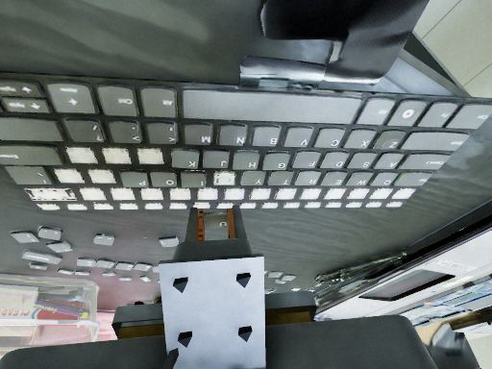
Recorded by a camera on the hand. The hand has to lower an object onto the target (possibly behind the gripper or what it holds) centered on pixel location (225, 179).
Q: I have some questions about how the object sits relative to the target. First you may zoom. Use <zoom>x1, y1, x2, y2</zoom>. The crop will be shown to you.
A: <zoom>160, 140, 260, 240</zoom>
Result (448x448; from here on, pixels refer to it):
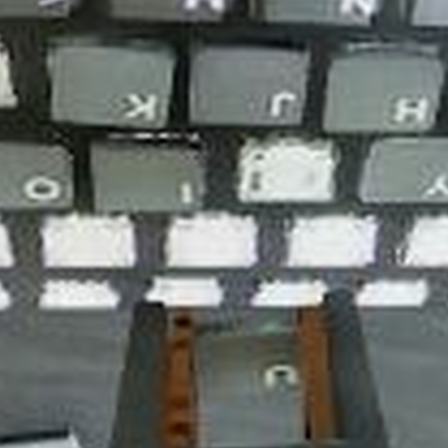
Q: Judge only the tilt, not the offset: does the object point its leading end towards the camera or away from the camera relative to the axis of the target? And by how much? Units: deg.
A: 0 degrees
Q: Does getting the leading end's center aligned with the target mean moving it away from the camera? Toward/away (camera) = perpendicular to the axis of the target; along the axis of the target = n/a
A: yes
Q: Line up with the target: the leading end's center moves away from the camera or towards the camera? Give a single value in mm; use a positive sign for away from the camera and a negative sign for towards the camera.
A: 5
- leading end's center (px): (247, 351)
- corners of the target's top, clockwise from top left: (243, 146), (340, 146), (332, 203), (240, 203)
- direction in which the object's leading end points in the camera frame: [-0.09, -0.80, 0.60]
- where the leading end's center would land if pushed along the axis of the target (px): (240, 156)
